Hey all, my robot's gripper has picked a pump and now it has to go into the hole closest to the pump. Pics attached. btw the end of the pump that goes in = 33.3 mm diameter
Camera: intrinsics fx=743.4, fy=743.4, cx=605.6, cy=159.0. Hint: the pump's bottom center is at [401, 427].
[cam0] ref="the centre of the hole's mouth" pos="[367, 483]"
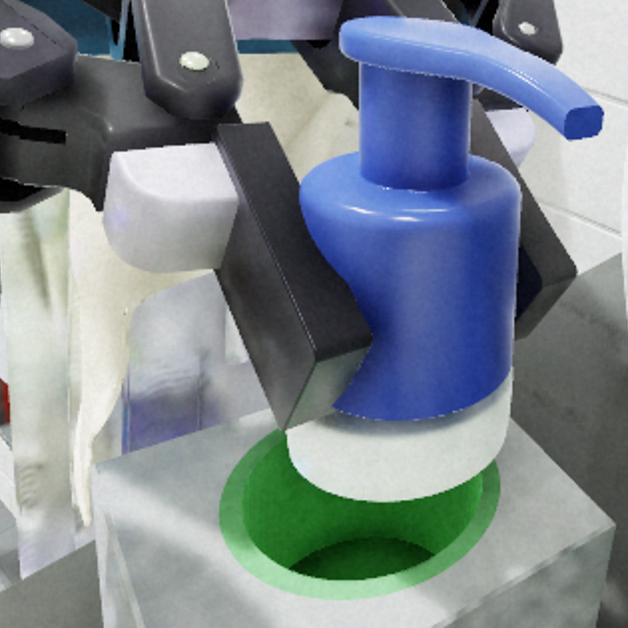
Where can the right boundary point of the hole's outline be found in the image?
[481, 478]
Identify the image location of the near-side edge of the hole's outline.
[358, 582]
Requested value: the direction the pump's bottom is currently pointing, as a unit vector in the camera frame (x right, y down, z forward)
[-0.10, 0.95, 0.29]
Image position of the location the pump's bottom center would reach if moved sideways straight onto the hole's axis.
[369, 449]
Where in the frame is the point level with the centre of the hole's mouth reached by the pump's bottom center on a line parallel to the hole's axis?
[399, 459]
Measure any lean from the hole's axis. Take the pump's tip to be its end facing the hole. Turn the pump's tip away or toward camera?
away
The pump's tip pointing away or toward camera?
toward
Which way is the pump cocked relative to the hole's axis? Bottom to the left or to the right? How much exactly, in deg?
Right, 2.4°
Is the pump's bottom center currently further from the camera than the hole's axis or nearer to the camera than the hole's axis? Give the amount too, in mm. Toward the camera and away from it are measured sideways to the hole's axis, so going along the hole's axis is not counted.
Further, 4.8 mm
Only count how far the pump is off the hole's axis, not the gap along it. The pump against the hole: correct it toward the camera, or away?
toward the camera
